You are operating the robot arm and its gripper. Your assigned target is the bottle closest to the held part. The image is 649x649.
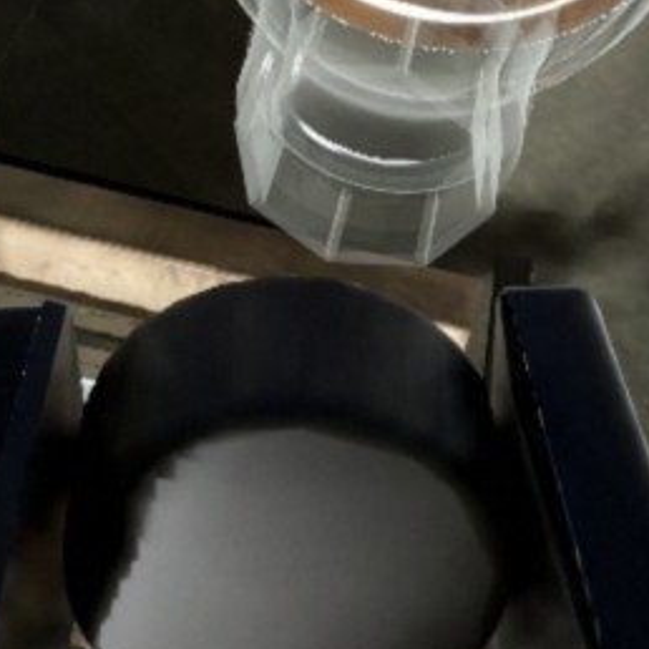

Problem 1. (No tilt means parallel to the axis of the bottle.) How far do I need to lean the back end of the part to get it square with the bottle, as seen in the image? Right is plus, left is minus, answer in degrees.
-10°

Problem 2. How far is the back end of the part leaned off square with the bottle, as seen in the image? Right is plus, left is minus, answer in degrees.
10°

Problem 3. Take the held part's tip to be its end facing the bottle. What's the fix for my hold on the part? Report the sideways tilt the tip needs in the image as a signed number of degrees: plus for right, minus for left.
10°

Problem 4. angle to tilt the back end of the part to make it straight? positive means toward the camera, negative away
-11°

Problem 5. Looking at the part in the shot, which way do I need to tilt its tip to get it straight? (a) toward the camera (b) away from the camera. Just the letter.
a

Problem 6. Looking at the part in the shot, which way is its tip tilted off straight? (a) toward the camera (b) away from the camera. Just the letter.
b
